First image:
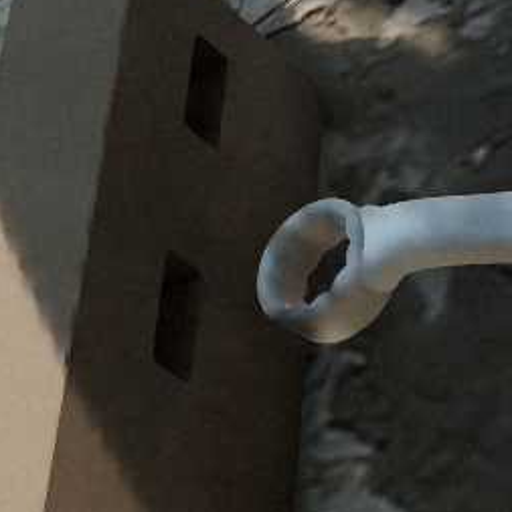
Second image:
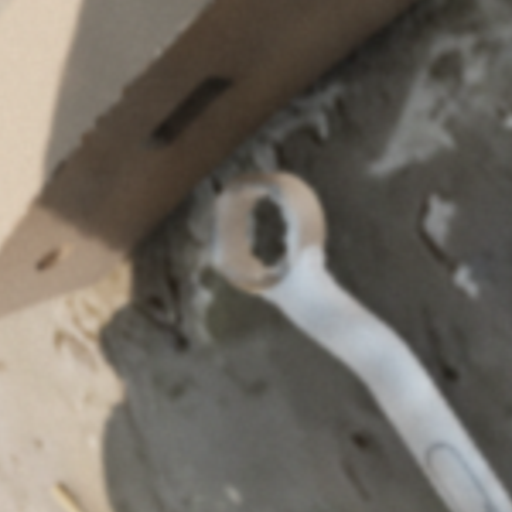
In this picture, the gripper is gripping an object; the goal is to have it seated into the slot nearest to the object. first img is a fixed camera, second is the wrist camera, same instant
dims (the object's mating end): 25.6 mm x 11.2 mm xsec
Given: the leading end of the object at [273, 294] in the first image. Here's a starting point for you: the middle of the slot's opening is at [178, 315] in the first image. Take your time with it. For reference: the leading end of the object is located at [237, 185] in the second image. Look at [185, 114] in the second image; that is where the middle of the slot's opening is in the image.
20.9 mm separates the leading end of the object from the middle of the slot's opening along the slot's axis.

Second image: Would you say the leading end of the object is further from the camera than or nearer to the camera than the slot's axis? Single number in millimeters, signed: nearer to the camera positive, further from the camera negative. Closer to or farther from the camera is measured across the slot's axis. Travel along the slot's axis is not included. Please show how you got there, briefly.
The second image: leading end at [237, 185], slot at [185, 114]
The first image: leading end at [273, 294], slot at [178, 315]
Let g be the gap along the axis, d the offset away from the second image's camera, and s the offset to the right in the second image
s ≈ 1.7 mm
In the second image it looks 20.1 mm out along the axis: 0.93 g + 0.37 d = 20.1
In the first image it looks 1.2 mm across the axis (down is positive): 0.93 d - 0.36 s = 1.2
Solving: g = 20.8 mm, d = 1.9 mm
Answer: -1.9

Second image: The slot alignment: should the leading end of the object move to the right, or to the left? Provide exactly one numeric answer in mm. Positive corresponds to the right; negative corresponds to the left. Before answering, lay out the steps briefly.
Leading end at [237, 185], slot at [185, 114]
Gap along the axis ≈ 20.9 mm
Pushed straight in, it lands at [192, 113]
Its miss has a component of 7.5 px to the right
Scale that way ≈ 4.44 px/mm
Offset = 7.5 / 4.44 = 1.7 mm
Answer: -1.7

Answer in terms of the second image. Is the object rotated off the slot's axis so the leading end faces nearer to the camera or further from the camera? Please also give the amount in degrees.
7° further

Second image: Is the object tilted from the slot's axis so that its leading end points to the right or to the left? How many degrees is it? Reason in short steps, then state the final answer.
Leading end at [237, 185]
50 mm back along its center line: [356, 372]
If it were straight, that would be at [358, 372]
The difference has a component of 1.2 px to the left
At about 4.62 px/mm, that's 1.2 / 4.62 = 0.3 mm
Its back end leans asin(0.3 / 50) = 0° that way
Answer: 0°

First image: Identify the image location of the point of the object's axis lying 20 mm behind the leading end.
[358, 256]

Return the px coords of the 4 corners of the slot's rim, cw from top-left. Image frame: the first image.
[166, 246], [203, 274], [190, 386], [151, 359]

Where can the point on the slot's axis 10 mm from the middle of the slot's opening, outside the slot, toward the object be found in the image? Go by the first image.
[218, 303]

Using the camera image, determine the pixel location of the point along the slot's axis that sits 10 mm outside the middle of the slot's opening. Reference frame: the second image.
[206, 149]

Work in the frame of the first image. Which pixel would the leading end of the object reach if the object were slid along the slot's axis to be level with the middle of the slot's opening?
[186, 319]
